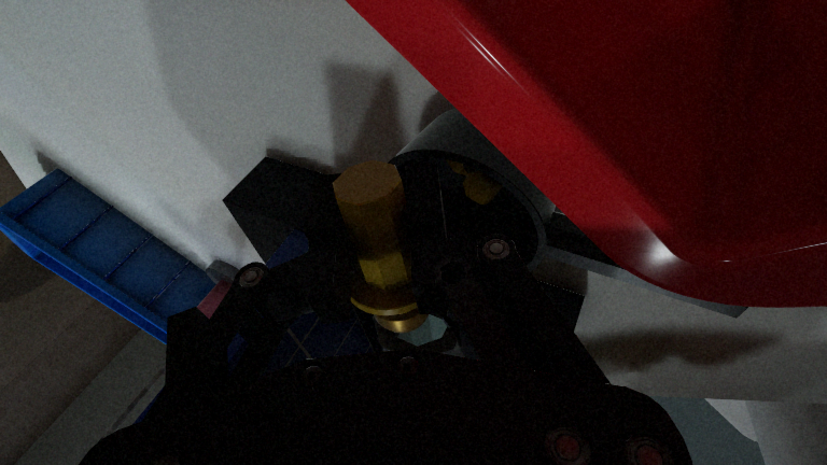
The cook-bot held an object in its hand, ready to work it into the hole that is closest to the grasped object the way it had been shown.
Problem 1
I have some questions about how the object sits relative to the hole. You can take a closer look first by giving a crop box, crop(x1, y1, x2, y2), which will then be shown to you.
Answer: crop(250, 120, 520, 390)
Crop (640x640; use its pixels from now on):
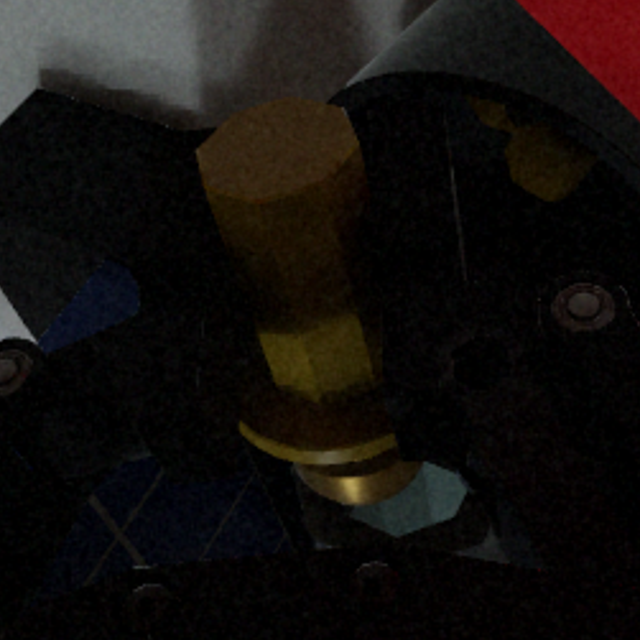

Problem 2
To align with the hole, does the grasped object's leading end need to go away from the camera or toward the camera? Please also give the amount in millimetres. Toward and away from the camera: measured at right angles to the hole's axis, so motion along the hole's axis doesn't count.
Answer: 0.4 mm away

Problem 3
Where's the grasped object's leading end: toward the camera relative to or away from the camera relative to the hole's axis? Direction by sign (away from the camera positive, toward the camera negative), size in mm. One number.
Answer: -0.4

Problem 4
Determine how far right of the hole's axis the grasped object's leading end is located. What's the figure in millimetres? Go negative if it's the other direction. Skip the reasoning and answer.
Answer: -4.4

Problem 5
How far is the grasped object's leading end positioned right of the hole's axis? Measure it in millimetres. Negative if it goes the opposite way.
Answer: -4.4

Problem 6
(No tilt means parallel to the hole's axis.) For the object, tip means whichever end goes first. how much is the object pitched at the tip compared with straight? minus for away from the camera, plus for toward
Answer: +6.4°

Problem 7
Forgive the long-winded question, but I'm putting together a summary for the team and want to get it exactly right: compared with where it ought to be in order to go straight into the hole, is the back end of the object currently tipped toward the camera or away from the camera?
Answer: Away

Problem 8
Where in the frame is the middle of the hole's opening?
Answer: x=401, y=460

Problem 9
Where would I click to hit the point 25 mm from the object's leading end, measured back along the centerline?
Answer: x=329, y=331

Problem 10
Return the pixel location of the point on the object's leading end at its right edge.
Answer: x=425, y=441

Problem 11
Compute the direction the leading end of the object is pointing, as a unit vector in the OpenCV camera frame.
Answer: [0.15, 0.70, 0.70]

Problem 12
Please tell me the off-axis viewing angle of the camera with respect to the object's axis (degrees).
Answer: 35.8

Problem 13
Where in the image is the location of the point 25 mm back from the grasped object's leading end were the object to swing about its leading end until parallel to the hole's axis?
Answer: x=336, y=349
